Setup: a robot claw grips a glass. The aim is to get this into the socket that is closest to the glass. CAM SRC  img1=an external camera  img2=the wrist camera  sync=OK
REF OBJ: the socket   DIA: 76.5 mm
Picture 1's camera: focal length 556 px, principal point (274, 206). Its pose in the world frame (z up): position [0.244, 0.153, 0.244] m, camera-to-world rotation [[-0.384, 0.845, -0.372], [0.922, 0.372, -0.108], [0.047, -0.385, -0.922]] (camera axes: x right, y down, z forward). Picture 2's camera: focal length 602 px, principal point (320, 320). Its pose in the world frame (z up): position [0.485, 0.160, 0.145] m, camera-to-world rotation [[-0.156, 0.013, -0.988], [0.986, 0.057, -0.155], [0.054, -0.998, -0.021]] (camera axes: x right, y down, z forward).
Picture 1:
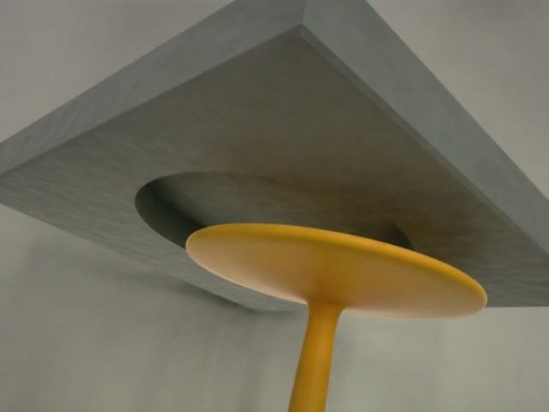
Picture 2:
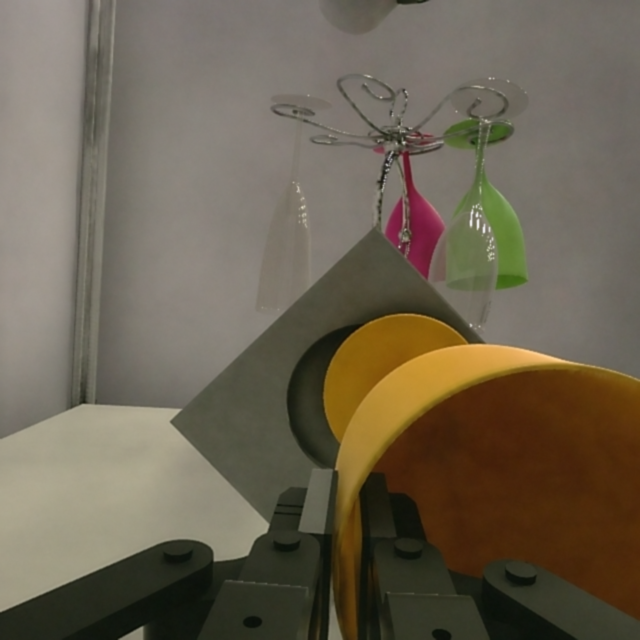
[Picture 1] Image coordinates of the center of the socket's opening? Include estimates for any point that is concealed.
(271, 238)
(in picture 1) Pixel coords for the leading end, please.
(330, 274)
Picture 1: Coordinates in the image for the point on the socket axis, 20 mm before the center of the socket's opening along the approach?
(256, 309)
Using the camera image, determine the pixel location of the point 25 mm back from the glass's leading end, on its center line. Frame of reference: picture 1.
(313, 373)
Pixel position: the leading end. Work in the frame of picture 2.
(404, 394)
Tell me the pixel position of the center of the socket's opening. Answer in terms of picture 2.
(365, 402)
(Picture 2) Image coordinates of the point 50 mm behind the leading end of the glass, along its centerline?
(426, 421)
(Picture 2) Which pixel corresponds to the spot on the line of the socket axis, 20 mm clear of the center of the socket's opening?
(370, 410)
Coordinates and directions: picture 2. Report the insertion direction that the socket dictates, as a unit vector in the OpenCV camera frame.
[-0.04, -0.02, 1.00]
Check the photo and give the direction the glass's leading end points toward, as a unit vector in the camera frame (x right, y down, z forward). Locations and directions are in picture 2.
[-0.03, -0.09, 1.00]
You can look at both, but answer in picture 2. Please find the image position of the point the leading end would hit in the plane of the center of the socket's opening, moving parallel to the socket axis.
(401, 391)
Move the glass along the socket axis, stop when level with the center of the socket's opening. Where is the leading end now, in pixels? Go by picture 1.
(335, 243)
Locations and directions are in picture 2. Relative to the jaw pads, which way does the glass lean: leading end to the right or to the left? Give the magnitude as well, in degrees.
Left, 5°
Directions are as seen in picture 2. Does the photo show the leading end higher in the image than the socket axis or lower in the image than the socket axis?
Higher
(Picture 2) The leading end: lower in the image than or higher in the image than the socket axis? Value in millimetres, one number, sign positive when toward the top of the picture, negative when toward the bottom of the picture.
5.3
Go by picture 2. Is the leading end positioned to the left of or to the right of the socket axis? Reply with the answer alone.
Right
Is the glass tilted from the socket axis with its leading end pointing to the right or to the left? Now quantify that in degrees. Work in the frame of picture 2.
Right, 1°
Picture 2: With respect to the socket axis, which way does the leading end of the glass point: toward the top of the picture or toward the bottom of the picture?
Up
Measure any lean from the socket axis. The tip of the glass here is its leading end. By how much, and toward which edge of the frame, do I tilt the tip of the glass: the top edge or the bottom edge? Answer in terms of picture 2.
4° toward the bottom edge
